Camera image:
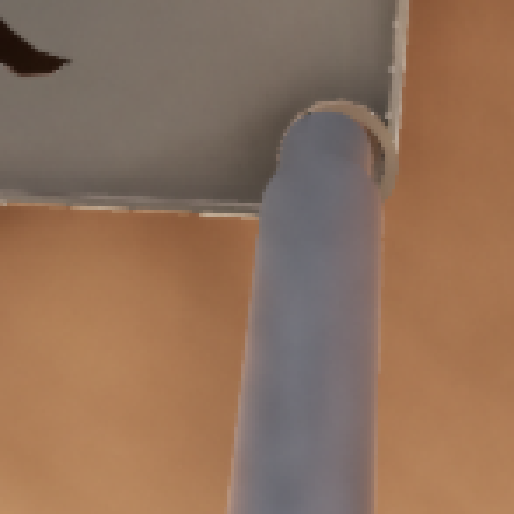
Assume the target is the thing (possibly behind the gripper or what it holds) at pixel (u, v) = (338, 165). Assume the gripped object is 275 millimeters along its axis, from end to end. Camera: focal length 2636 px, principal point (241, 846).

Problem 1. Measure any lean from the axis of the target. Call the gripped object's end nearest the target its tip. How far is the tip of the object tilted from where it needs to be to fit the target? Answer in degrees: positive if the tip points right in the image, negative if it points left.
+4°

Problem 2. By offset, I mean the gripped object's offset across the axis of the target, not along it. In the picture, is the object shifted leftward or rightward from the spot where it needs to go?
It's shifted leftward.

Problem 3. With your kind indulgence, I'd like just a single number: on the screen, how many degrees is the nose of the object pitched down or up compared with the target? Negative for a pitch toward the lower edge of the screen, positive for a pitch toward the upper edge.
+13°

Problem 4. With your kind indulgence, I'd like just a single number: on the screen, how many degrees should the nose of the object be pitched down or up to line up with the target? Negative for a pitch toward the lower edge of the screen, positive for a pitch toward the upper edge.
-13°

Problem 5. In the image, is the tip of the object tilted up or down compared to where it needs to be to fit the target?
up

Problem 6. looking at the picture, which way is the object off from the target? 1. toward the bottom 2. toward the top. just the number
2

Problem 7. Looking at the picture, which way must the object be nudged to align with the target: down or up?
Down

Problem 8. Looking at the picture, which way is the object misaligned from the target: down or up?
Up
